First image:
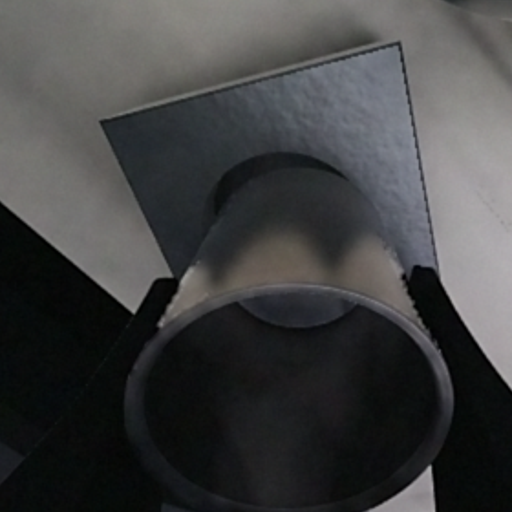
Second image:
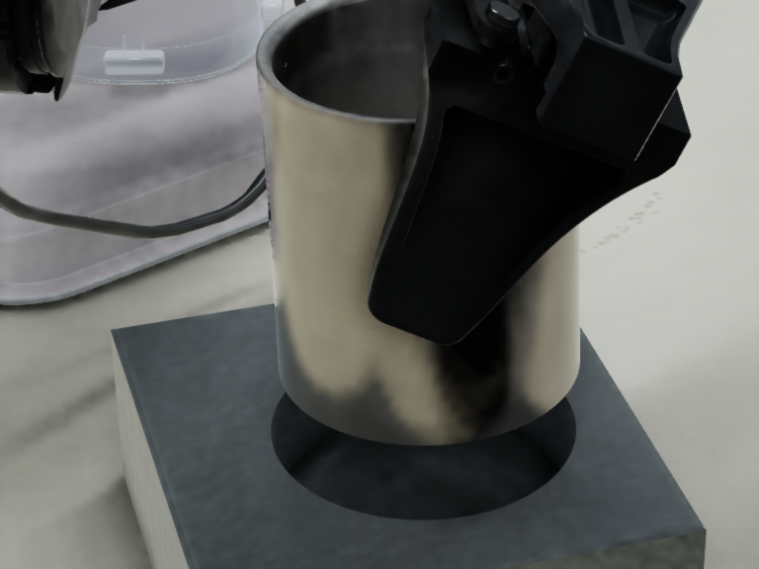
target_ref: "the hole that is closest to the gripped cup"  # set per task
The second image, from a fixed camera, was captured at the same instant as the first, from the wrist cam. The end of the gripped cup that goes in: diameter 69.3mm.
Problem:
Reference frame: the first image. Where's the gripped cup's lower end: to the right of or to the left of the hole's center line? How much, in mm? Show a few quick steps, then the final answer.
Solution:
Leading end at (300, 252), hole at (286, 233)
Gap along the axis ≈ 14.3 mm
Pushed straight in, it lands at (301, 236)
Its miss has a component of 15.6 px right
Scale that way ≈ 2.36 px/mm
Offset = 15.6 / 2.36 = 6.6 mm
=> right, 6.6 mm
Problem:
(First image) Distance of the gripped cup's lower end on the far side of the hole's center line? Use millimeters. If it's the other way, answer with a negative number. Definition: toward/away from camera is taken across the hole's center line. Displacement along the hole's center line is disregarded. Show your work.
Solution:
The first image: leading end at (300, 252), hole at (286, 233)
The second image: leading end at (428, 358), hole at (423, 425)
Let g be the gap along the axis, d the offset away from the first image's camera, and s the offset to the right in the first image
s ≈ 6.6 mm
In the first image it looks 6.6 mm out along the axis: 0.44 g + 0.9 d - 0.04 s = 6.6
In the second image it looks 15.4 mm out along the axis: 0.81 g - 0.07 d + 0.58 s = 15.4
Solving: g = 14.3 mm, d = 0.6 mm
=> 0.6
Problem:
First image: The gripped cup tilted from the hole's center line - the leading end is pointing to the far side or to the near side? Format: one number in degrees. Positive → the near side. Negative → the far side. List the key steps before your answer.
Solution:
Leading end at (300, 252)
50 mm back along its center line: (296, 334)
If it were straight, that would be at (293, 337)
The difference has a component of 3.3 px to the near side
At about 2.86 px/mm, that's 3.3 / 2.86 = 1.2 mm
Its tail end leans asin(1.2 / 50) = 1° that way, so its leading end points to the far side
=> -1
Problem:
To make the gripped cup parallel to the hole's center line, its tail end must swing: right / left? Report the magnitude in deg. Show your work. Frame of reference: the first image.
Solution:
Leading end at (300, 252)
50 mm back along its center line: (296, 334)
If it were straight, that would be at (293, 337)
The difference has a component of 3.4 px right
At about 3.56 px/mm, that's 3.4 / 3.56 = 1.0 mm
Its tail end leans asin(1.0 / 50) = 1° that way, so its leading end points left
=> left, 1°
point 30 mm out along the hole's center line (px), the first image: (280, 269)
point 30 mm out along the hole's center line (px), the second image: (422, 317)
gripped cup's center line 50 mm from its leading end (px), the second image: (422, 167)
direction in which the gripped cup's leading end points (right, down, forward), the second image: [0.04, 0.85, 0.52]
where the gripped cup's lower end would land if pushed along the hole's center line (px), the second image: (429, 409)
